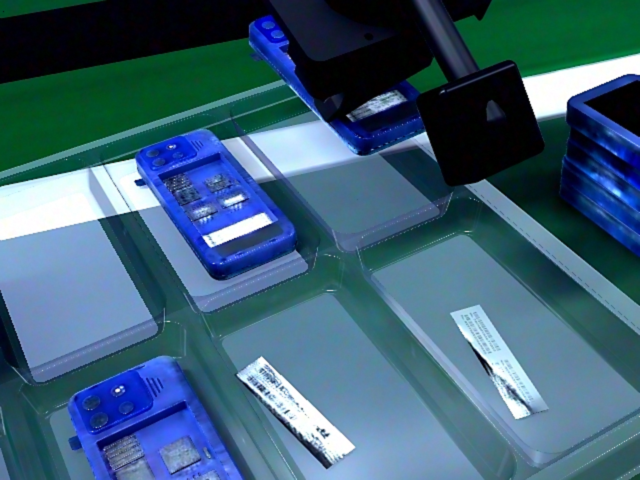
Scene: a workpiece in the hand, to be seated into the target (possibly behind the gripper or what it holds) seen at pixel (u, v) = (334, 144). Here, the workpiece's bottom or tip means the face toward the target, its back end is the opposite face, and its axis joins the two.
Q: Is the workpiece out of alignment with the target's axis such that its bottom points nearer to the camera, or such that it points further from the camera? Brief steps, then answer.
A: If it were straight, the workpiece would be seen about 59° from end-on
It's seen about 53° from end-on
Its back end leans 59 - 53 = 6° nearer to the camera, so its bottom points further from the camera
Final answer: further
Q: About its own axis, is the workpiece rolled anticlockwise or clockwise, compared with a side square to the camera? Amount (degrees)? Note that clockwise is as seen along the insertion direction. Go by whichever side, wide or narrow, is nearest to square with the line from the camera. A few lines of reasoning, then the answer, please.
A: Across its bottom, its midline runs from (290, 99) to (372, 69)
Square to the camera, that would run from (283, 81) to (381, 86)
So it's rolled about 35° anticlockwise
Final answer: anticlockwise, 35 deg
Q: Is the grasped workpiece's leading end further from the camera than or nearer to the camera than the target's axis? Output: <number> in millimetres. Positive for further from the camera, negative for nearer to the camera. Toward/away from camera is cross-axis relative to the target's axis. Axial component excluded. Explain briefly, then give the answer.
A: Bottom at (332, 84), target at (334, 144)
Gap along the axis ≈ 37.5 mm
Pushed straight in, it lands at (334, 135)
Its miss has a component of 8.6 px further from the camera
Scale that way ≈ 0.91 px/mm
Offset = 8.6 / 0.91 = 9.5 mm
Final answer: 9.5
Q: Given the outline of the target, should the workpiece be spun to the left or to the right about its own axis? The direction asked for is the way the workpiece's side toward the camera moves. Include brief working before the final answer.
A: Across its bottom, its midline runs from (290, 99) to (372, 69)
Matched to the target, that would run from (289, 98) to (374, 70)
So it's rolled about 3° to the right
Final answer: left
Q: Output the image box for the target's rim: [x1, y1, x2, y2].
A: [222, 71, 465, 239]
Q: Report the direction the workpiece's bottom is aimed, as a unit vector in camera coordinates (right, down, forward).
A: [-0.03, 0.66, 0.75]
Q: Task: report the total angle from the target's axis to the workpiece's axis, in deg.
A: 8 deg
